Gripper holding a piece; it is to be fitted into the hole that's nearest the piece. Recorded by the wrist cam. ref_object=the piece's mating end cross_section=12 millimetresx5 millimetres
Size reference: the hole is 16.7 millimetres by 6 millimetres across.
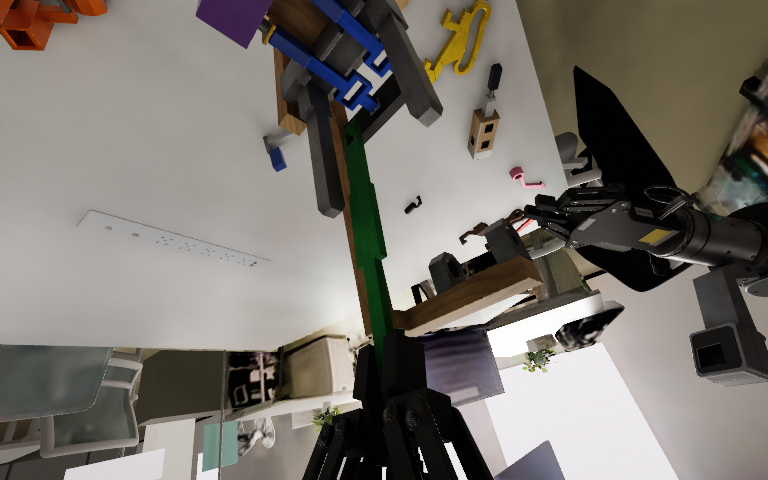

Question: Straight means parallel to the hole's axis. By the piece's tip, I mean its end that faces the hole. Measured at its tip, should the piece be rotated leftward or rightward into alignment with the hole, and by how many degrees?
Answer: Leftward, 3.0°

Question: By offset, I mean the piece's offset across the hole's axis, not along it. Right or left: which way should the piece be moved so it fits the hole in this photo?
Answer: right

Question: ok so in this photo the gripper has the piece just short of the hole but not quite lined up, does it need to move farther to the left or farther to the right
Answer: farther to the right

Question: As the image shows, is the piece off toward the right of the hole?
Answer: No

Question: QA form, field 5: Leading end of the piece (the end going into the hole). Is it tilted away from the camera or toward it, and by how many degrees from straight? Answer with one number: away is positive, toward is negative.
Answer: 2.7°

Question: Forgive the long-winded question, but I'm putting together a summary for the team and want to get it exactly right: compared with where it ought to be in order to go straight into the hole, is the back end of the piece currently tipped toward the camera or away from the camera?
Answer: Toward

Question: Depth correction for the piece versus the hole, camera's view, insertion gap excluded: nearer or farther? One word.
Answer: nearer

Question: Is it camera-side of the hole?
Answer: No.

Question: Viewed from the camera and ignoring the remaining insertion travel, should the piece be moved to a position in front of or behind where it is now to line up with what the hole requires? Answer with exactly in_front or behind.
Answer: in_front
